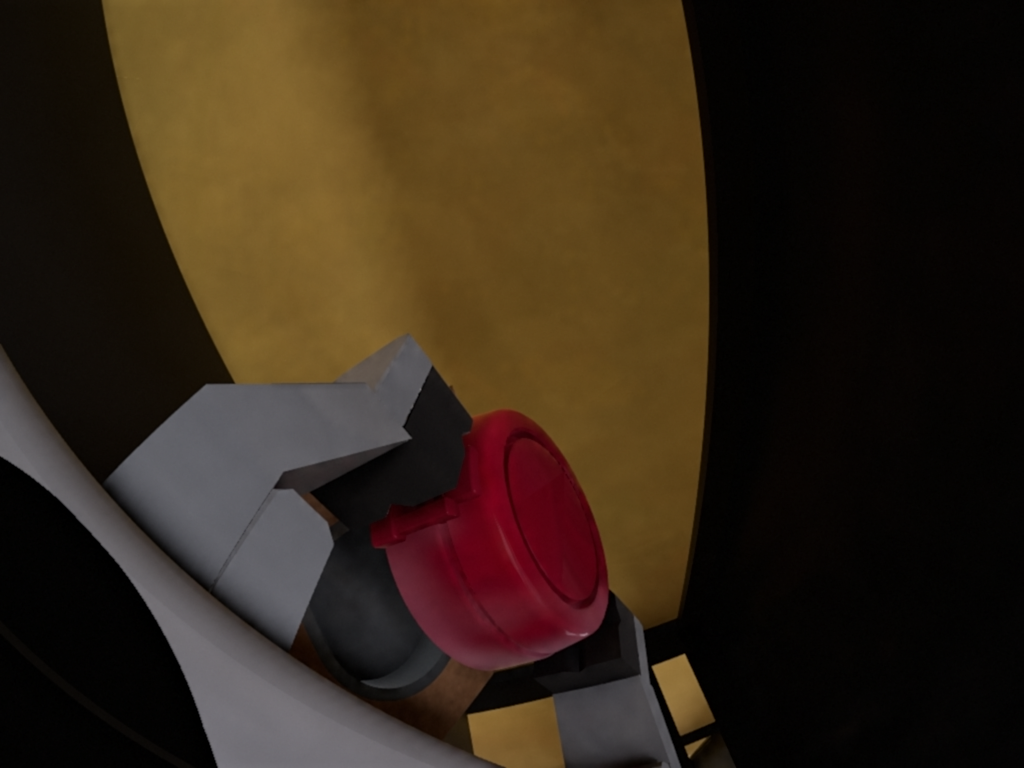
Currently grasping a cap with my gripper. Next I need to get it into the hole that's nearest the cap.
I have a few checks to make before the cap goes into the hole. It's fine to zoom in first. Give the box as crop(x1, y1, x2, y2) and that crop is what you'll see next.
crop(140, 248, 660, 768)
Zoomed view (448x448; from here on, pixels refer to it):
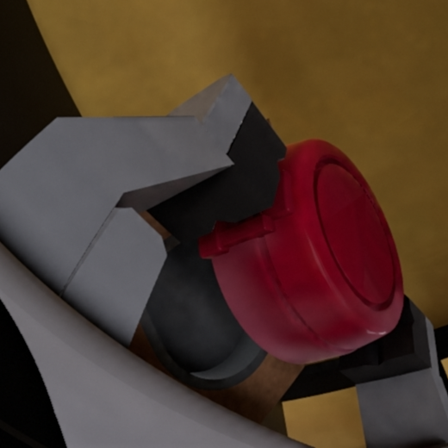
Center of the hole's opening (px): (216, 304)
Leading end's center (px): (279, 259)
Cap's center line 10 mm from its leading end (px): (320, 243)
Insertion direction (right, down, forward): [-0.81, 0.27, 0.52]
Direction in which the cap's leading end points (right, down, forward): [-0.84, 0.45, 0.32]
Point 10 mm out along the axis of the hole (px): (239, 306)
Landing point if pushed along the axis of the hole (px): (176, 263)
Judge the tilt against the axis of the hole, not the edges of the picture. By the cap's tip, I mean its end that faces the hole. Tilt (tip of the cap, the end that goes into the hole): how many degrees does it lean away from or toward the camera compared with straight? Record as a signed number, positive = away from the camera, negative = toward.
-6°
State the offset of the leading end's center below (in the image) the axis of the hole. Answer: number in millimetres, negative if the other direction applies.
-11.4
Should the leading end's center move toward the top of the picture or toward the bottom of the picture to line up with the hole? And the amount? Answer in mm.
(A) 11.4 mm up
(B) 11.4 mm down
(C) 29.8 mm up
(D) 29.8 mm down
B
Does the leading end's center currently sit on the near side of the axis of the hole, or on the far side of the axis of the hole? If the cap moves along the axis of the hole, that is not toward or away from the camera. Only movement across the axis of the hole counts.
Near side
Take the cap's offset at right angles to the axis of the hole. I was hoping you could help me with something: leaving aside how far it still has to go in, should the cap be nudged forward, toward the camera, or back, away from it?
back
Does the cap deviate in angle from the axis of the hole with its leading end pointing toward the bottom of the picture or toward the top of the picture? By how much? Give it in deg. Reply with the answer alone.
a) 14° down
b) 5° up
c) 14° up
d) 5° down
a
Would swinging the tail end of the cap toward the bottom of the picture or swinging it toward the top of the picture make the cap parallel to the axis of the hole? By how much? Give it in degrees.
14° down
